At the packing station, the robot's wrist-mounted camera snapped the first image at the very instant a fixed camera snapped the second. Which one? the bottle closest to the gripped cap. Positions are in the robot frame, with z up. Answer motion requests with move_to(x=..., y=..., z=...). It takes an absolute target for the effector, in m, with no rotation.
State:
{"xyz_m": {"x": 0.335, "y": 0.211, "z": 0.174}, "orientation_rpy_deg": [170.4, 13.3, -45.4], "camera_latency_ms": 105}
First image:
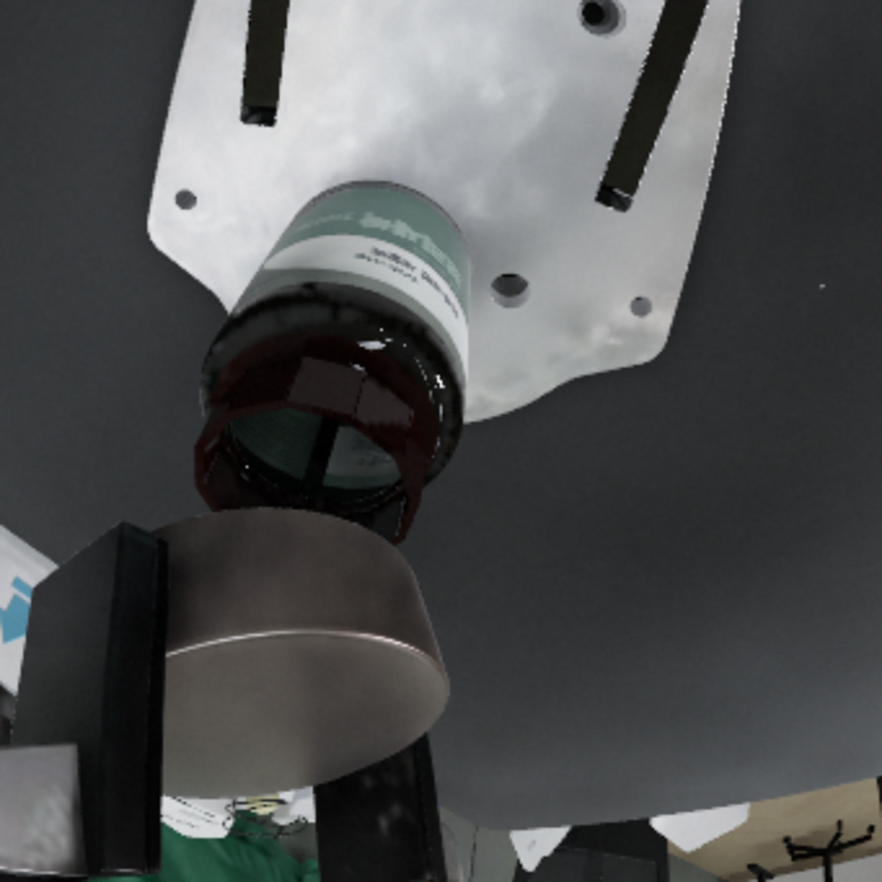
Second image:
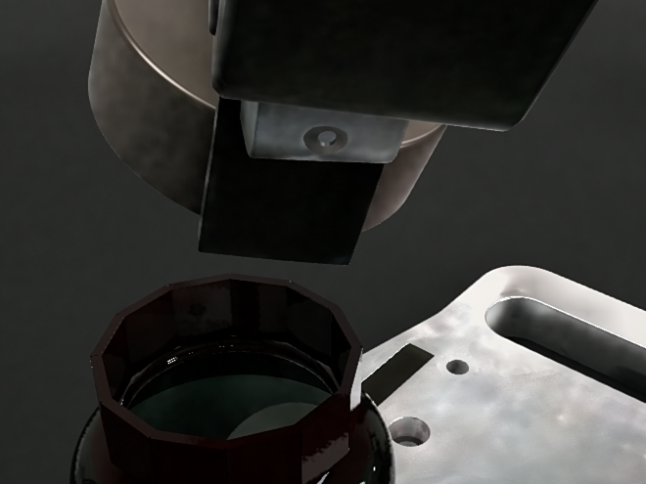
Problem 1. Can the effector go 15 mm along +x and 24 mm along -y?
move_to(x=0.350, y=0.187, z=0.174)
